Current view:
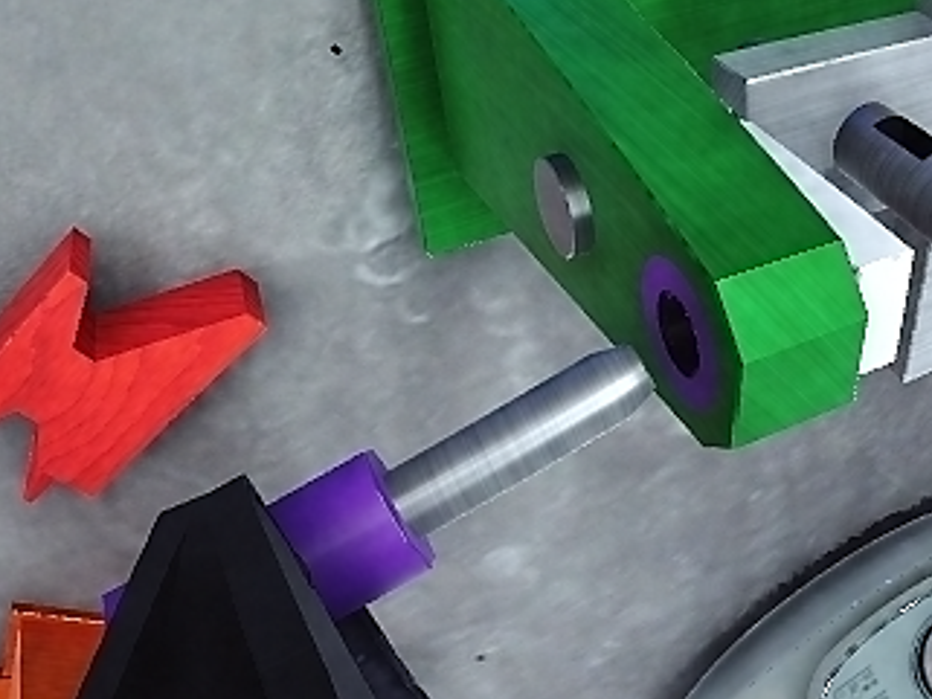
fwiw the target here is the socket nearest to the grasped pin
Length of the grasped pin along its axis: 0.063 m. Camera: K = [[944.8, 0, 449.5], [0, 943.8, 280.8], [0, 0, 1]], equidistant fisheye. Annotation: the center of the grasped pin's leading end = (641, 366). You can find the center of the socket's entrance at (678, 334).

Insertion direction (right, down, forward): [0.95, -0.29, 0.13]
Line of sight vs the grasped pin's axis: 82°
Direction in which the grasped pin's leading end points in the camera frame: [0.86, -0.50, 0.02]
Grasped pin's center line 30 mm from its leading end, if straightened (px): (366, 457)
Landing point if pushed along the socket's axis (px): (693, 348)
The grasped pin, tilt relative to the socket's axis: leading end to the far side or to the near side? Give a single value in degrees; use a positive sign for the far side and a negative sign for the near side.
-8
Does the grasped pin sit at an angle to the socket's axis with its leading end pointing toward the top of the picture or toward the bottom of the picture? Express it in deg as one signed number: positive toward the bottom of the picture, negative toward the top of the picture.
-12
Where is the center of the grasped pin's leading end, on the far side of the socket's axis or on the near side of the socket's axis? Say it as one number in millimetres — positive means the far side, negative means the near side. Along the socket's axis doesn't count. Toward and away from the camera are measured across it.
-3
